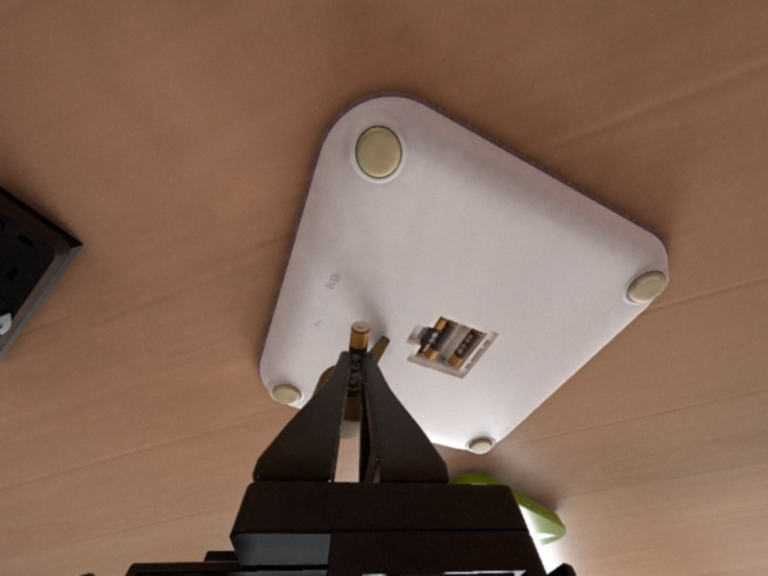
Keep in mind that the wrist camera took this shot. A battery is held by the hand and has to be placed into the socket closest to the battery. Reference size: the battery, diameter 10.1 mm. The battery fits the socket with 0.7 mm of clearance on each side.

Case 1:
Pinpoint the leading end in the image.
(353,384)
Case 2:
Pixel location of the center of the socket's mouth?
(350,389)
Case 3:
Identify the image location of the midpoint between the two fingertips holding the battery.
(356,359)
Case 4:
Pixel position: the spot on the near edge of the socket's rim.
(347,396)
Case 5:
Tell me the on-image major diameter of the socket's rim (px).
19
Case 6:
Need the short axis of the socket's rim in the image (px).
15
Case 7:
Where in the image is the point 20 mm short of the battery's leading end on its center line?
(356,359)
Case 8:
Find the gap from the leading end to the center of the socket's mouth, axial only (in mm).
5.0
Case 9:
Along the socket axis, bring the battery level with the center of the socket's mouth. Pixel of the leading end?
(350,389)
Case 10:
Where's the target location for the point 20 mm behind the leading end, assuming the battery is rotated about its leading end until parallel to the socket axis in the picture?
(365,361)
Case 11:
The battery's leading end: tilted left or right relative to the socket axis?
Right
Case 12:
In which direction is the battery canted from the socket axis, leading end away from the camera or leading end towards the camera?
Away
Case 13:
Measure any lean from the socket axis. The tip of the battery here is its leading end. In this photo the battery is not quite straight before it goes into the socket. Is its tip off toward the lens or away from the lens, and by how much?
Away from the lens, 4.5°
